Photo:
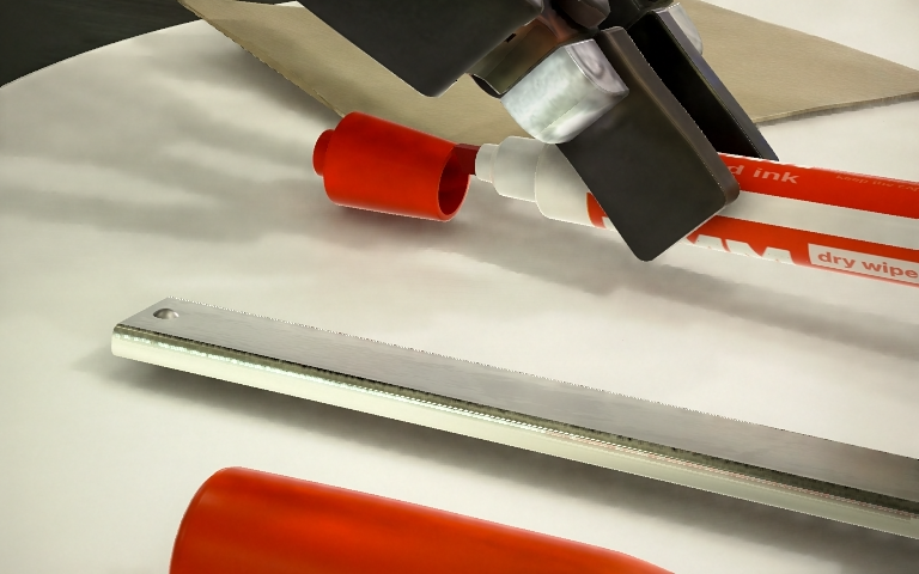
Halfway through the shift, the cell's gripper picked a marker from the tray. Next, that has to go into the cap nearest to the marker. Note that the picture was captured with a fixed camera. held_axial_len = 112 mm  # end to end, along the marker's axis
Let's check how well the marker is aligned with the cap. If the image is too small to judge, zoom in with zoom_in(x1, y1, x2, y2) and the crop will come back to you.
zoom_in(410, 40, 640, 270)
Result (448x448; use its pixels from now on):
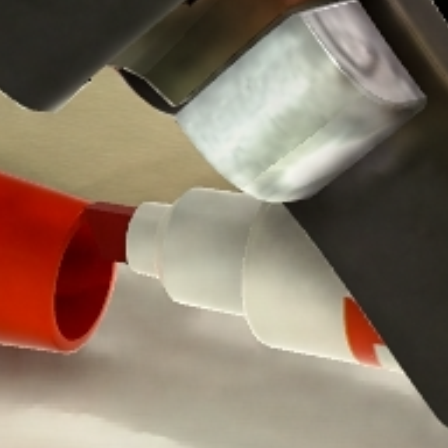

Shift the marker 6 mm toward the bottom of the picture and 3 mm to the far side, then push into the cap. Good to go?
No. Swing the marker's tail end 3° toward the bottom of the picture, pivoting on its leading end. Then make that move, and guide it straight in.

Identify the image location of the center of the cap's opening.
(83, 279)

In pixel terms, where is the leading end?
(89, 219)

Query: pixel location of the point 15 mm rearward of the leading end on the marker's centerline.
(230, 242)

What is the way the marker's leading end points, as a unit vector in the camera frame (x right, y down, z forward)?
[-0.89, -0.17, 0.43]

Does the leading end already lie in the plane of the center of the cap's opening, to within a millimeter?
Yes

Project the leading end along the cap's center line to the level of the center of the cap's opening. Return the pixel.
(86, 218)
